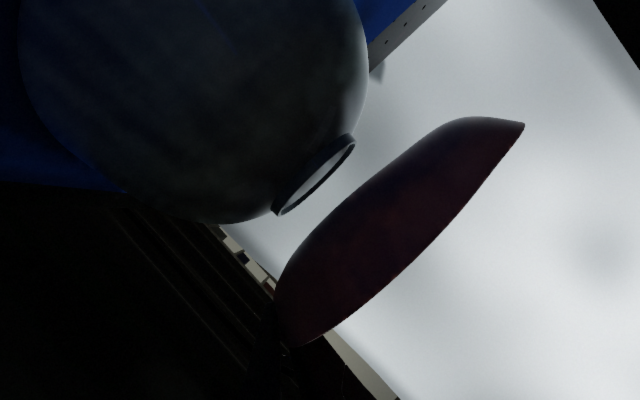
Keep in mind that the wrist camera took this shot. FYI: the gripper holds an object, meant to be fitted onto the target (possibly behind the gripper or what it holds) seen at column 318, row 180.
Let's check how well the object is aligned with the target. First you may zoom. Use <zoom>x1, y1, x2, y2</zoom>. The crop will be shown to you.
<zoom>200, 40, 470, 310</zoom>
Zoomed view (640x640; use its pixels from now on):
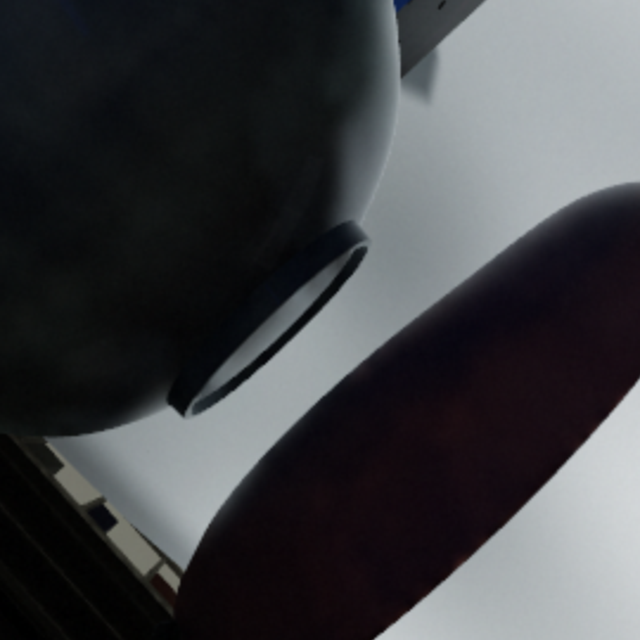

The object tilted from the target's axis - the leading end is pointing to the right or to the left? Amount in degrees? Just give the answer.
0°

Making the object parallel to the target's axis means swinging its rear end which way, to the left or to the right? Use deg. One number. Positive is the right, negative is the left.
0

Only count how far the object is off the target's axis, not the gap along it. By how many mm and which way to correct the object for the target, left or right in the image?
3 mm left

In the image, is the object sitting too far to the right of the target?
Yes

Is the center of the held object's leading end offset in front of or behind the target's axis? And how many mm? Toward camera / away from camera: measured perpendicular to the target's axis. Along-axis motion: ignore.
Unclear from this view: somewhere between 4 mm in front and 15 mm behind. I'd look again from closer, or from another side.

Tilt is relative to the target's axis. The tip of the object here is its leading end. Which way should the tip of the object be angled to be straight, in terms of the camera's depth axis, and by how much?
Toward the camera, 9°
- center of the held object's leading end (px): [362, 398]
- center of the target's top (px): [280, 333]
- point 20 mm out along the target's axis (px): [341, 398]
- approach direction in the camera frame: [-0.69, -0.73, 0.05]
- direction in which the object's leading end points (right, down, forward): [-0.66, -0.72, 0.21]

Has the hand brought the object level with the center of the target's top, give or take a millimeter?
no
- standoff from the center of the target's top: 23 mm
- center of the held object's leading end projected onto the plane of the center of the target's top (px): [292, 325]
